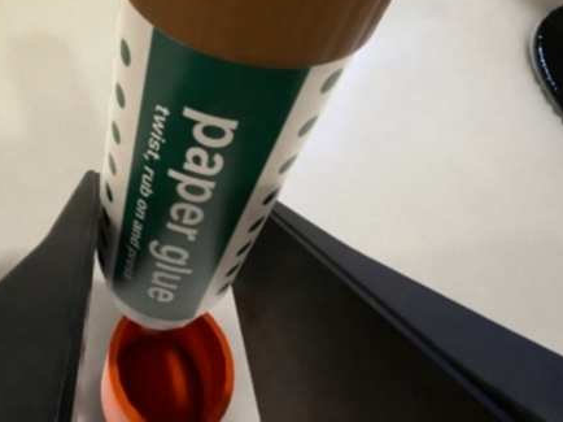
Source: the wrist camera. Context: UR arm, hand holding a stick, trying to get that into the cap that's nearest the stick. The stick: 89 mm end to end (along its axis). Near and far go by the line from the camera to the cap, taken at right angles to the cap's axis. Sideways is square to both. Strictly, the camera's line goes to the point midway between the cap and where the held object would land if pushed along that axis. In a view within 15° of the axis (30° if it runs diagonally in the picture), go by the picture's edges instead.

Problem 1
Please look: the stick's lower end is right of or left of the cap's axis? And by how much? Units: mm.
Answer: left, 10.0 mm
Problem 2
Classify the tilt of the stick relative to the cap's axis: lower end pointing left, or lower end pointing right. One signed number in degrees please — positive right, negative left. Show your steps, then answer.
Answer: Lower end at [159, 268]
50 mm back along its center line: [205, 110]
If it were straight, that would be at [212, 114]
The difference has a component of 7.3 px left
At about 7.15 px/mm, that's 7.3 / 7.15 = 1.0 mm
Its top leans asin(1.0 / 50) = 1° that way, so its lower end points right
Final answer: 1
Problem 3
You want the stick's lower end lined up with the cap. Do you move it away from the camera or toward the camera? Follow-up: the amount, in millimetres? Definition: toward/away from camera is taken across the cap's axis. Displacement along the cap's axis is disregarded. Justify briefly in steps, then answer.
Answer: Lower end at [159, 268], cap at [171, 360]
Gap along the axis ≈ 21.1 mm
Pushed straight in, it lands at [145, 307]
Its miss has a component of 32.1 px away from the camera
Scale that way ≈ 4.54 px/mm
Offset = 32.1 / 4.54 = 7.1 mm
Final answer: toward, 7.1 mm
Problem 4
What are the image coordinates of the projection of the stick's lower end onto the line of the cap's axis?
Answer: [190, 327]
